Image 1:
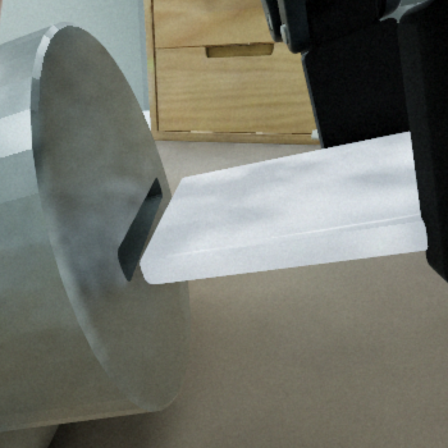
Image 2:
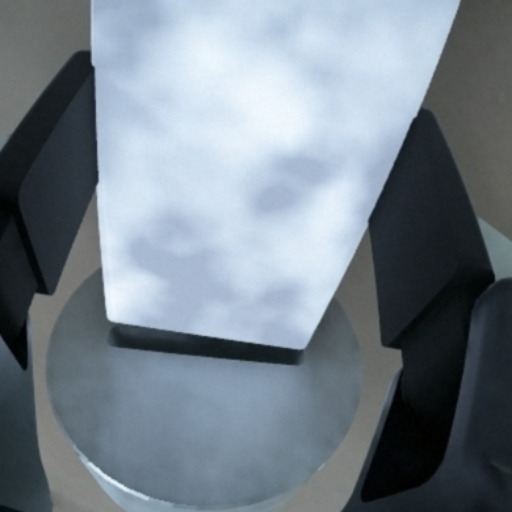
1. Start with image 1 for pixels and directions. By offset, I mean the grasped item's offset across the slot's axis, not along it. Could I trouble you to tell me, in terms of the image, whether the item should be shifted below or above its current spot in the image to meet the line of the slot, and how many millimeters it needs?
Above, 1.9 mm

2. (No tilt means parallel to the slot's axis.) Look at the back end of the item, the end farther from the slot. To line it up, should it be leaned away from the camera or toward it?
Away

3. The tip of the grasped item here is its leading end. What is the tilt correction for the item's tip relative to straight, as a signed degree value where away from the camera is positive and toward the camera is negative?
-4°

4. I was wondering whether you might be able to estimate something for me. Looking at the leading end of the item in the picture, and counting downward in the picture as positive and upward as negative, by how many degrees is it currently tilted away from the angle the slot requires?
-3°

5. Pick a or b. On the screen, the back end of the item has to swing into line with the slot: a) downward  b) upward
b
